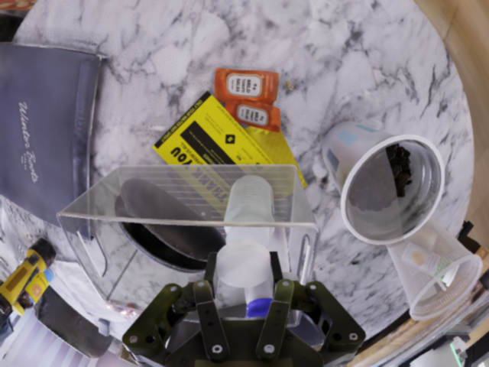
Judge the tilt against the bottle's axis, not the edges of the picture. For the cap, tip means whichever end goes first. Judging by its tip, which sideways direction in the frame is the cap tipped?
Left

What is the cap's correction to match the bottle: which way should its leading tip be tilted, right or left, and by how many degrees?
Right, 5 degrees

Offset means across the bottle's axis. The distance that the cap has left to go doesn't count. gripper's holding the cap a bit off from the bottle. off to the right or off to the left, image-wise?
to the left
